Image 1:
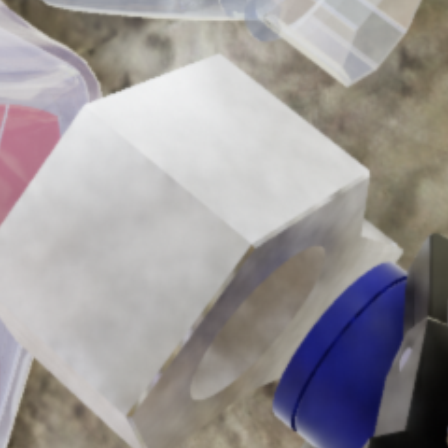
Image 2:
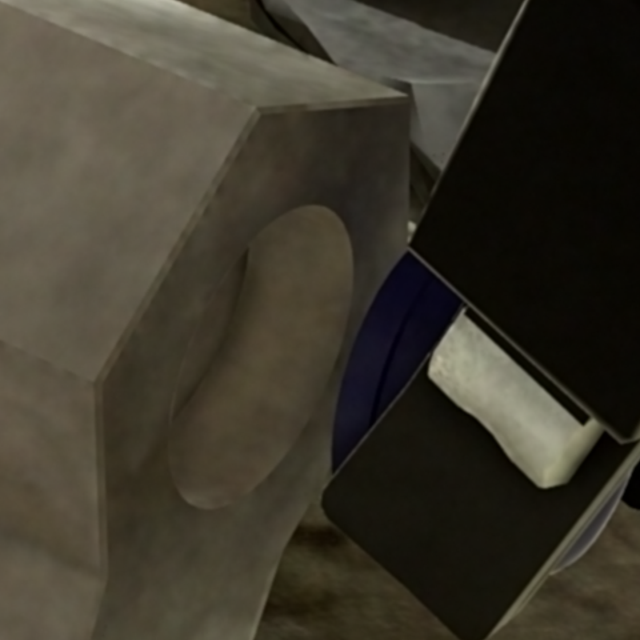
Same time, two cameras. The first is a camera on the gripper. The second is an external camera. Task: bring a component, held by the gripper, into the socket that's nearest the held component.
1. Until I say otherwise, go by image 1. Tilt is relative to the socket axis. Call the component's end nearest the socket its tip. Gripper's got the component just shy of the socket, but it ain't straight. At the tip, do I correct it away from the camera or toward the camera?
Toward
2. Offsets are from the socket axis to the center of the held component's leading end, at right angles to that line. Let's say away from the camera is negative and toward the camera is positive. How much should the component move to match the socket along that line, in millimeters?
-4.2 mm
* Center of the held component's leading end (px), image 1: (337, 340)
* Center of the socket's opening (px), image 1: (260, 323)
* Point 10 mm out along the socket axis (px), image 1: (304, 360)
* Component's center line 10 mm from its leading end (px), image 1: (384, 377)
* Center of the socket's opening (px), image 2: (262, 357)
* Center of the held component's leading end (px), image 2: (407, 376)
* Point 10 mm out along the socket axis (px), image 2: (343, 393)
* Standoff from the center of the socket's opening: 13.0 mm
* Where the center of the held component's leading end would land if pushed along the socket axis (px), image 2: (302, 330)
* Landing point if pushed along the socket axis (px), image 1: (279, 291)
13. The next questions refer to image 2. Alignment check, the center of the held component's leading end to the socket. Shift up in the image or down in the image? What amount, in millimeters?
Down, 4.3 mm
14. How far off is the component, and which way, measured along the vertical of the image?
4.3 mm toward the top
